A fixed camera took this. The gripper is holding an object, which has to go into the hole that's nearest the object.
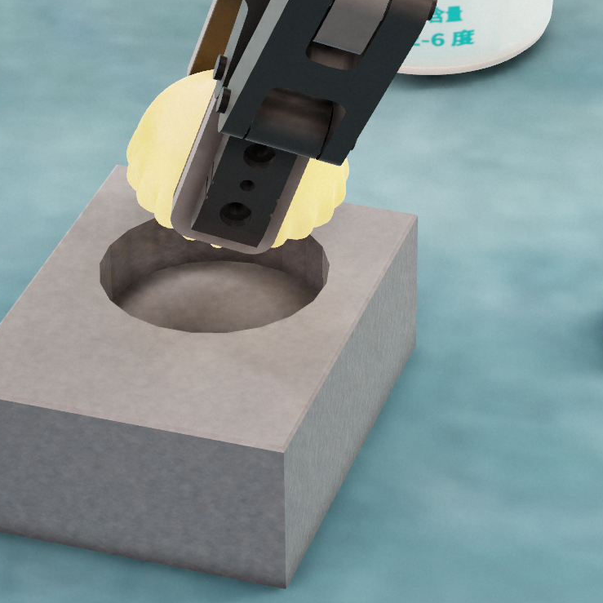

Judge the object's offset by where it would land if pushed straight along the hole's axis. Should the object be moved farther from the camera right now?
No
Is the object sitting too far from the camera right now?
Yes
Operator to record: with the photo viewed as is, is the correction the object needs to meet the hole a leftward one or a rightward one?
Leftward
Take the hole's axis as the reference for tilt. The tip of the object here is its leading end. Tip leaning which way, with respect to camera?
Away from the camera.
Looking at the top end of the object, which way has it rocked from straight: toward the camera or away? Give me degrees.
Toward the camera, 8°
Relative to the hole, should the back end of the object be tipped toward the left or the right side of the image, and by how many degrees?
Toward the left side, 6 degrees
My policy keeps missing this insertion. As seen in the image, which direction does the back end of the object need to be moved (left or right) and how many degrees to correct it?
Left, 6 degrees
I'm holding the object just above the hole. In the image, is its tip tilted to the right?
No
